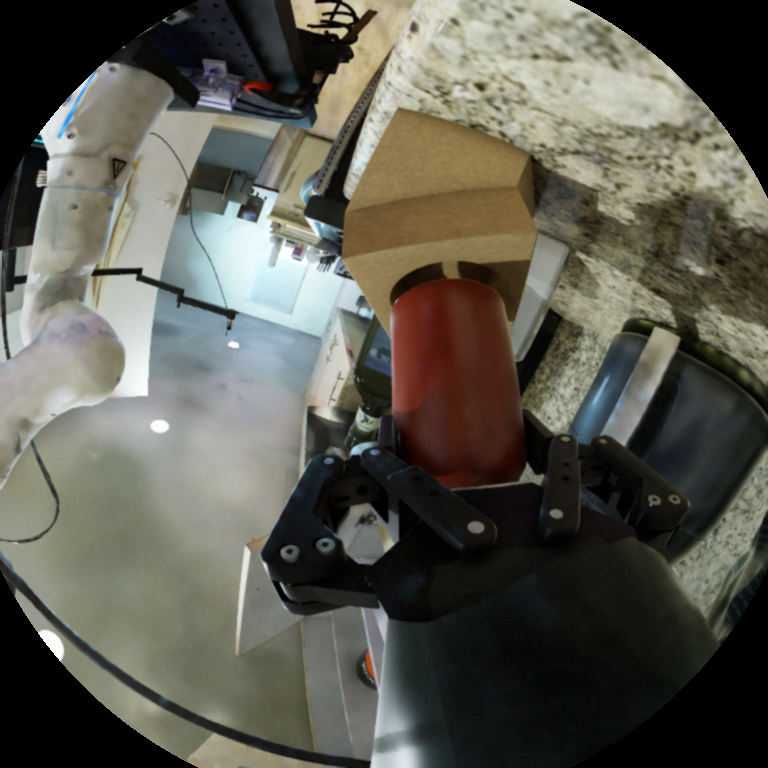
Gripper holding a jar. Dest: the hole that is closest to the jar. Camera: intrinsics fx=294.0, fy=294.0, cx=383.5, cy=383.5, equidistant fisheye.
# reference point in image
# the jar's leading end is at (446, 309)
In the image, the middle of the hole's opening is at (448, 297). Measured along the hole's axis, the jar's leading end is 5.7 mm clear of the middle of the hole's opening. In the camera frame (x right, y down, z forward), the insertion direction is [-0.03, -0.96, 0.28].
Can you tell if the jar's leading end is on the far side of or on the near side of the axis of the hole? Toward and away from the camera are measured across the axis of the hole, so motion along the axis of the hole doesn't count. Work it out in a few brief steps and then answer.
Leading end at (446, 309), hole at (448, 297)
Gap along the axis ≈ 5.7 mm
Pushed straight in, it lands at (445, 301)
Its miss has a component of 3.6 px to the far side
Scale that way ≈ 0.82 px/mm
Offset = 3.6 / 0.82 = 4.4 mm
=> far side
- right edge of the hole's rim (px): (504, 291)
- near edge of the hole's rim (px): (442, 261)
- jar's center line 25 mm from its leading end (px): (451, 345)
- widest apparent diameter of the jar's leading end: 108 px
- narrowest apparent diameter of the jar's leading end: 56 px
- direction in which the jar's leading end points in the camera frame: [-0.02, -0.96, 0.29]
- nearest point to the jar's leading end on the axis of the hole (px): (449, 305)
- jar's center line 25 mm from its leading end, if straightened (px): (451, 345)
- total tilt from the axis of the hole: 1 deg
